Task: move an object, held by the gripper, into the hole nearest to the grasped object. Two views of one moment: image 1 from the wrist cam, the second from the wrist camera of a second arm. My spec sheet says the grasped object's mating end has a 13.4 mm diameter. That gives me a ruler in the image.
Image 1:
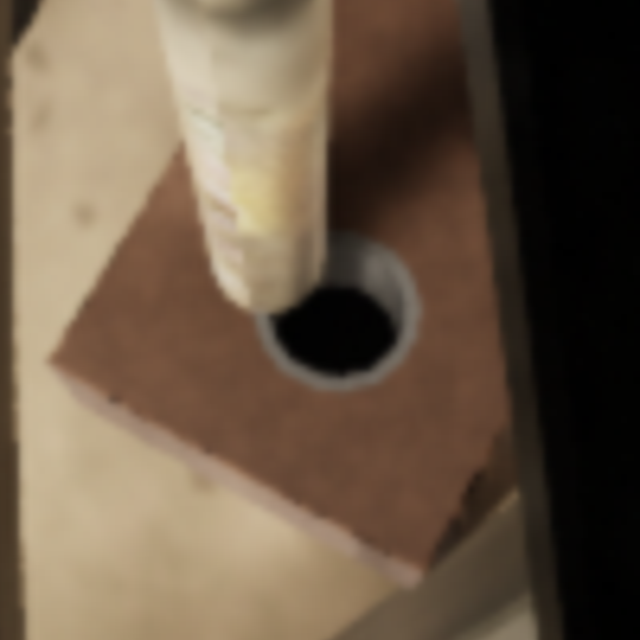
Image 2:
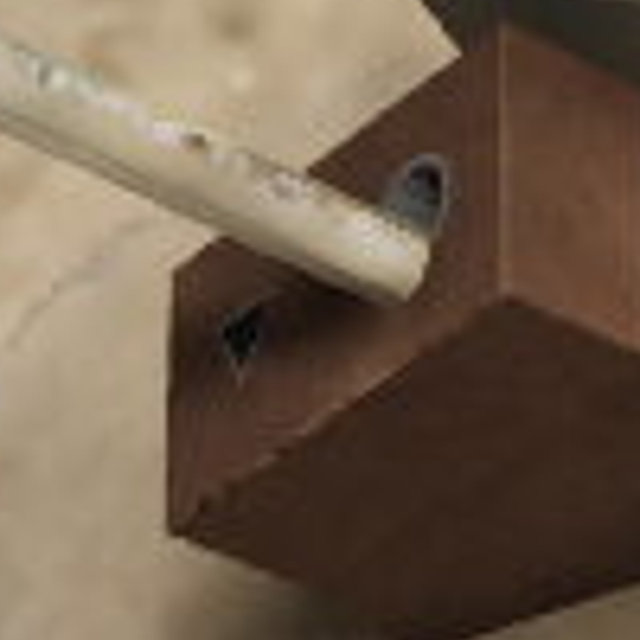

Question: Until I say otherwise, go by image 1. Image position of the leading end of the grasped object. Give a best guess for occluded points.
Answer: (268, 258)

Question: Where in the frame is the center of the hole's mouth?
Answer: (337, 310)

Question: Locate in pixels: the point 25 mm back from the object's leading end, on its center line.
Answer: (264, 207)

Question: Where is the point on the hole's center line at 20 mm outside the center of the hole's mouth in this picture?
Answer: (339, 273)

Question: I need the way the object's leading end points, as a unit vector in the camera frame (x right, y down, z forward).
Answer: [-0.02, 0.41, 0.91]

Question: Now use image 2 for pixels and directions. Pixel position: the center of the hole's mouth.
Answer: (411, 211)

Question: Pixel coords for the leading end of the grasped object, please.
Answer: (401, 267)

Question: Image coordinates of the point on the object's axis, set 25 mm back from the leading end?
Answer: (279, 210)

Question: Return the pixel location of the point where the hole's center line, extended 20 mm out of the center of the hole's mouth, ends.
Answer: (314, 167)

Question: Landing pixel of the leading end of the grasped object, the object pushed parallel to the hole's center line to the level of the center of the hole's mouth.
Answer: (406, 269)

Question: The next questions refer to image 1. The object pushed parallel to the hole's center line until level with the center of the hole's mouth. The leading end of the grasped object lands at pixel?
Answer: (268, 260)

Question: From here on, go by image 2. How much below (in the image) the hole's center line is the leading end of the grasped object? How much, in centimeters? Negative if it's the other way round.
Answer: 0.9

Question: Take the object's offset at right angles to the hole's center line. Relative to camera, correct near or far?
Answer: Far

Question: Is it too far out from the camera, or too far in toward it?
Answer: Too far in toward the camera, 6 mm.

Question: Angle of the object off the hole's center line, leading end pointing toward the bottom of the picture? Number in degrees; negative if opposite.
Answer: 1

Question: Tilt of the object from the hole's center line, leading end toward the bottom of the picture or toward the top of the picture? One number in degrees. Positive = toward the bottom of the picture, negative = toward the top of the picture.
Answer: 1

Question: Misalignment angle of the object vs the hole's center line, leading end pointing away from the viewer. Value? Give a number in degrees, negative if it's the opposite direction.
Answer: 0
